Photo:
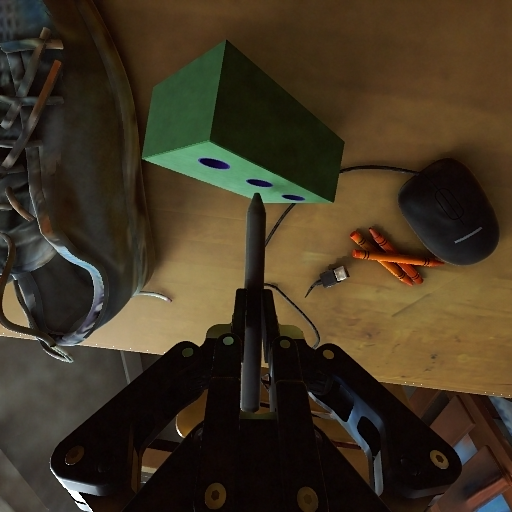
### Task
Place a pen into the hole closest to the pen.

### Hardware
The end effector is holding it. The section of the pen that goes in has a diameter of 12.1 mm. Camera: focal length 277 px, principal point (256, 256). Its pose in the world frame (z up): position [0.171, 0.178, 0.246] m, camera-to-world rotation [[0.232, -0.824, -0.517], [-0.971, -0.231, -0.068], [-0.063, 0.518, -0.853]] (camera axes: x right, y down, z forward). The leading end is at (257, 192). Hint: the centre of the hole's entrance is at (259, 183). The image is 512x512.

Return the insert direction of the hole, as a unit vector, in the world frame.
[0.86, 0.06, -0.51]
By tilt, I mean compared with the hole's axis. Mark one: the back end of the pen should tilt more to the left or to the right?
left
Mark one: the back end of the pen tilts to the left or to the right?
right
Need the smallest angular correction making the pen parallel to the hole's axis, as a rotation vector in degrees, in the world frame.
[-4, -1, -7]
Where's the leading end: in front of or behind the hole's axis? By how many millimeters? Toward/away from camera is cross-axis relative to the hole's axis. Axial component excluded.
Can't tell exactly from this view: probably between 7 mm in front and 5 mm behind. I'd look again from closer, or from another side.
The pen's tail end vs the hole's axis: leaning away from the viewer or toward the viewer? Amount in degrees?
toward, 0.7°
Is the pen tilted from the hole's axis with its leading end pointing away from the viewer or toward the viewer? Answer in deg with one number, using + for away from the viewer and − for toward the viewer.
0.7
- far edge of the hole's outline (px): (259, 186)
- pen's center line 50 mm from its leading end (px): (254, 273)
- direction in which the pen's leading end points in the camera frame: [0.03, -1.00, -0.01]
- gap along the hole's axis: 6 mm
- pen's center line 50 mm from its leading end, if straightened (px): (243, 272)
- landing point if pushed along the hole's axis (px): (258, 183)
